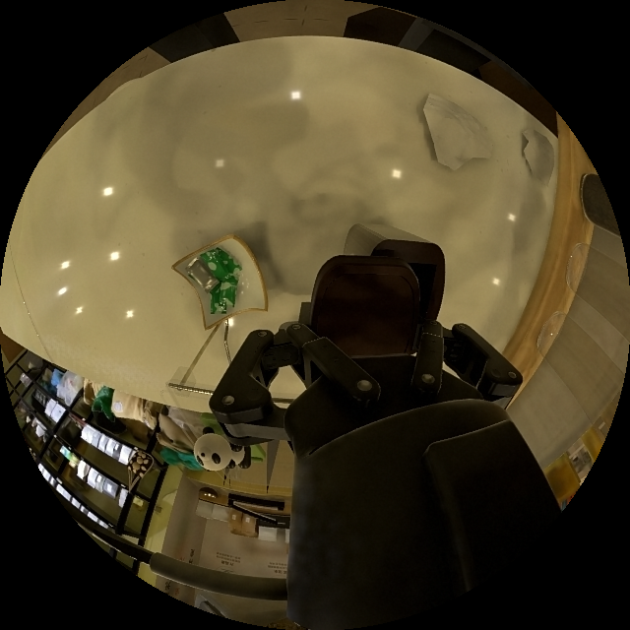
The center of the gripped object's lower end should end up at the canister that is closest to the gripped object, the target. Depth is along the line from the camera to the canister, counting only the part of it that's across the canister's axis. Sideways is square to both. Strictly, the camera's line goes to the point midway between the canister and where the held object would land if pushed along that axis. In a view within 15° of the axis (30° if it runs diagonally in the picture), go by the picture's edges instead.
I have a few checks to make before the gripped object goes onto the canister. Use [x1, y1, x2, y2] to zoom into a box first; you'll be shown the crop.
[200, 170, 540, 510]
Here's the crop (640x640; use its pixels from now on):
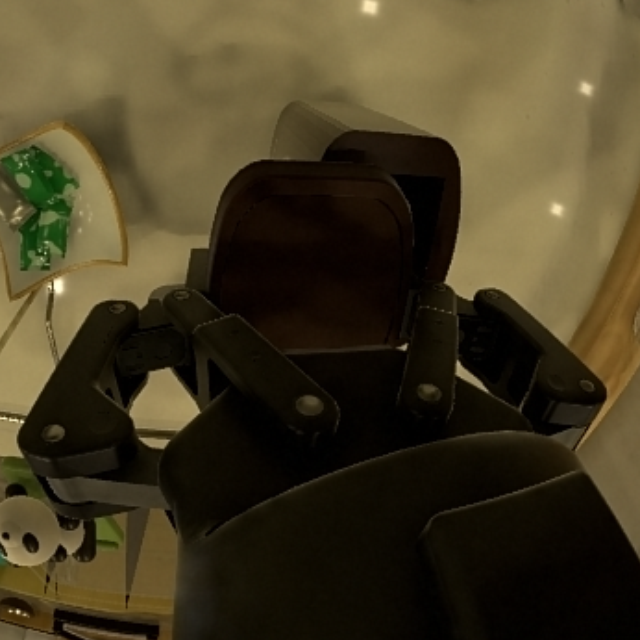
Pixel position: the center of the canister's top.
(381, 255)
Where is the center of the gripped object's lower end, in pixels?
(305, 297)
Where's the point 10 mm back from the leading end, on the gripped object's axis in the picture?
(310, 313)
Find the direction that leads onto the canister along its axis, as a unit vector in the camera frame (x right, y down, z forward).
[0.00, -0.49, 0.87]
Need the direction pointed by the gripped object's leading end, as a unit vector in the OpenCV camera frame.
[0.01, -0.49, 0.87]
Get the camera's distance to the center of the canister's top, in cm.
15.7 cm
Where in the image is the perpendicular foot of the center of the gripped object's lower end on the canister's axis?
(390, 267)
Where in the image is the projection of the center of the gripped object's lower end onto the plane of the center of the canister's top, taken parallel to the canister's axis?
(300, 284)
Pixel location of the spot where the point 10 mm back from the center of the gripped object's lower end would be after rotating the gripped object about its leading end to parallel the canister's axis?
(310, 313)
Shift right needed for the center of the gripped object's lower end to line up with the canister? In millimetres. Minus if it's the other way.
32
